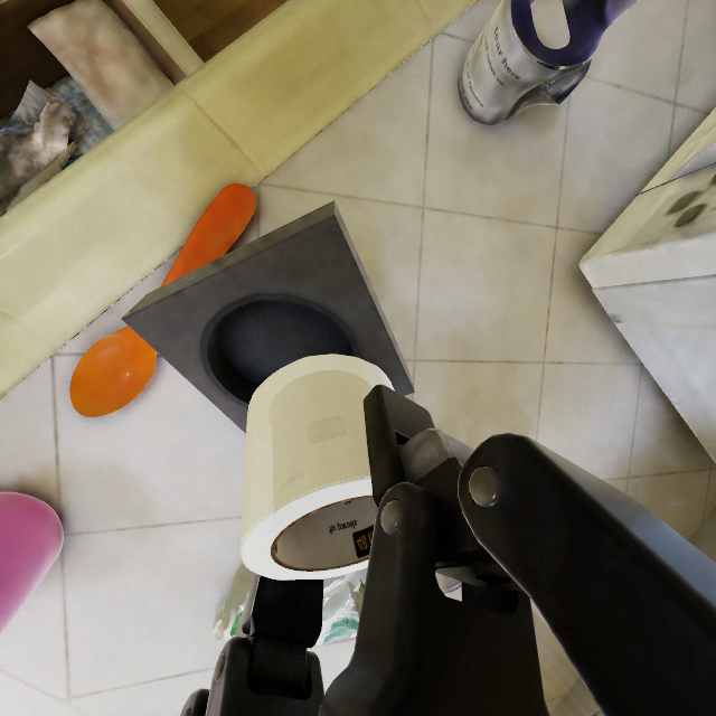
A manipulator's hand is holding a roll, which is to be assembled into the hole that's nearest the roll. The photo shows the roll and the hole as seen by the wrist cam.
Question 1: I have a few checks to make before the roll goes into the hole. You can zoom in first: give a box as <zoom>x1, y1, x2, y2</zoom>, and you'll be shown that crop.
<zoom>70, 190, 480, 600</zoom>
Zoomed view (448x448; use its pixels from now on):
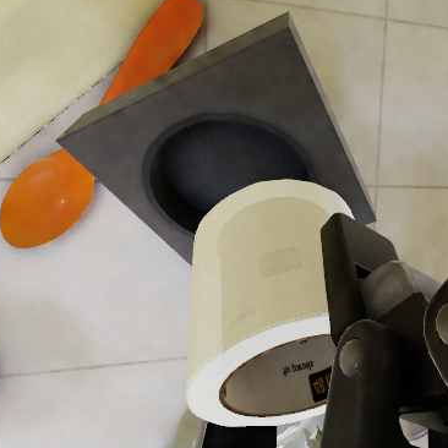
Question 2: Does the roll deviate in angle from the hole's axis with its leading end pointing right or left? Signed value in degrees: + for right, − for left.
-10
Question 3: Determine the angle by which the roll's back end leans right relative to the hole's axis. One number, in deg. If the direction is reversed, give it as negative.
10
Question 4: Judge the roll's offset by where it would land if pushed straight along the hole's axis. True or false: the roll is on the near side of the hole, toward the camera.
False
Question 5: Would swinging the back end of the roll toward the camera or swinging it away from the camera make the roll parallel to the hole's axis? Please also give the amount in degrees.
Away, 2°
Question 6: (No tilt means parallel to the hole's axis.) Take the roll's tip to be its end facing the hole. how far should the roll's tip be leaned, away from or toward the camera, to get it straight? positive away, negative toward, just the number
-2°
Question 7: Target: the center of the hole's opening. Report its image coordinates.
(232, 190)
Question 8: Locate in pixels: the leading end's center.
(277, 242)
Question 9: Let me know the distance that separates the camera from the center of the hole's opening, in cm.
13.2 cm
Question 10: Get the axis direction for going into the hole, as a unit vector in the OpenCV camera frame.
[-0.06, -0.62, 0.78]
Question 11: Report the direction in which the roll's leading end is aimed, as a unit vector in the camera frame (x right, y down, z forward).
[-0.23, -0.60, 0.76]
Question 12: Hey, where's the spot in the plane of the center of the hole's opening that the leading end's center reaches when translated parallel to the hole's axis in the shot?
(278, 211)
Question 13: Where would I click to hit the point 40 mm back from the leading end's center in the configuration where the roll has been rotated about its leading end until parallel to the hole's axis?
(273, 352)
